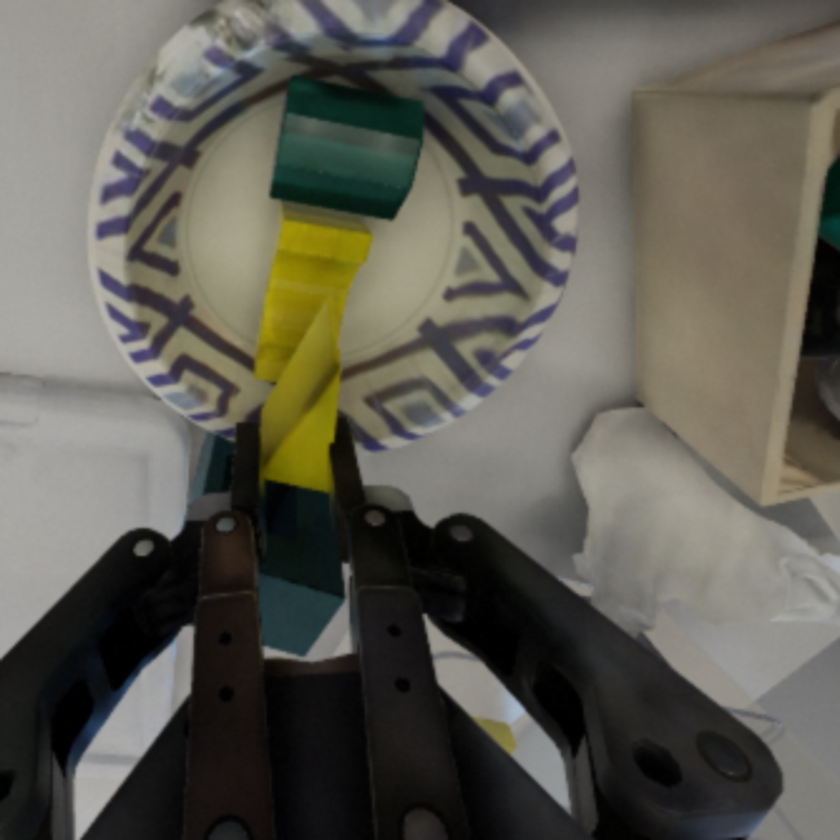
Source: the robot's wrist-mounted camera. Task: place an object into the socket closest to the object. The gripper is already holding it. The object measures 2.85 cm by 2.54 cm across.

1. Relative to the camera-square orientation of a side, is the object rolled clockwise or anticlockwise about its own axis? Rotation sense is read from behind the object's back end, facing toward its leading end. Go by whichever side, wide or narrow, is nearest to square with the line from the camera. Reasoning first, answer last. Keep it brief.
Across its leading end, its midline runs from (259, 441) to (325, 456)
Square to the camera, that would run from (264, 427) to (322, 472)
So it's rolled about 31° anticlockwise
Answer: anticlockwise
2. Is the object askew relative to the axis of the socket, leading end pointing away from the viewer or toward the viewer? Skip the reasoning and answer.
away
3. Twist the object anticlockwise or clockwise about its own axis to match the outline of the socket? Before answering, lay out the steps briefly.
Across its leading end, its midline runs from (259, 441) to (325, 456)
Matched to the socket, that would run from (259, 437) to (325, 460)
So it's rolled about 7° anticlockwise
Answer: clockwise
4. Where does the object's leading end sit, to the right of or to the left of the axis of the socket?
right
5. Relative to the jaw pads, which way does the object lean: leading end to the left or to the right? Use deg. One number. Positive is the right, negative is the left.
-23
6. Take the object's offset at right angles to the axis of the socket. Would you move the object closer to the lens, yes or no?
Yes
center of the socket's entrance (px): (260, 495)
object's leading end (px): (293, 449)
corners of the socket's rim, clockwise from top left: (227, 453), (296, 476), (297, 542), (216, 517)
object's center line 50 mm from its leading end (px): (359, 358)
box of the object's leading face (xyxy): [257, 408, 328, 493]
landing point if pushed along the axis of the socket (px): (274, 485)
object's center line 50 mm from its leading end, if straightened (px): (355, 331)
